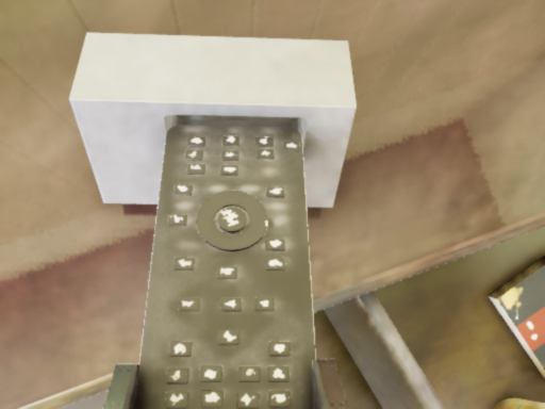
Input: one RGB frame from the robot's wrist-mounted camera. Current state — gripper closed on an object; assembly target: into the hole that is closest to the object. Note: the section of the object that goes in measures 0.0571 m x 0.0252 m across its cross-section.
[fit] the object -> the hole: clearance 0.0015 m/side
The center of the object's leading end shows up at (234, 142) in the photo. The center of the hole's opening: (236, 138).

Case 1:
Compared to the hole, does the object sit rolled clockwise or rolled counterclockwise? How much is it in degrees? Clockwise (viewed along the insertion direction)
clockwise, 1 degree

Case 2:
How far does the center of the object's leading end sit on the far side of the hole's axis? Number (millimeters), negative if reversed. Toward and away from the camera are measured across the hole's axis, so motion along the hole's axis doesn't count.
1.9

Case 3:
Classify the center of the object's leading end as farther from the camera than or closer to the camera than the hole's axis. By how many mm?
farther, 1.9 mm
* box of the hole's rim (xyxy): [163, 114, 308, 160]
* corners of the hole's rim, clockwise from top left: (163, 114), (308, 117), (301, 160), (169, 157)
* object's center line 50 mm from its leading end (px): (232, 240)
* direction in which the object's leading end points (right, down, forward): [-0.02, -0.82, 0.57]
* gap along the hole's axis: 0.8 mm
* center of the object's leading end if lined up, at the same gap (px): (236, 139)
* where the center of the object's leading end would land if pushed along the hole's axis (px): (234, 141)
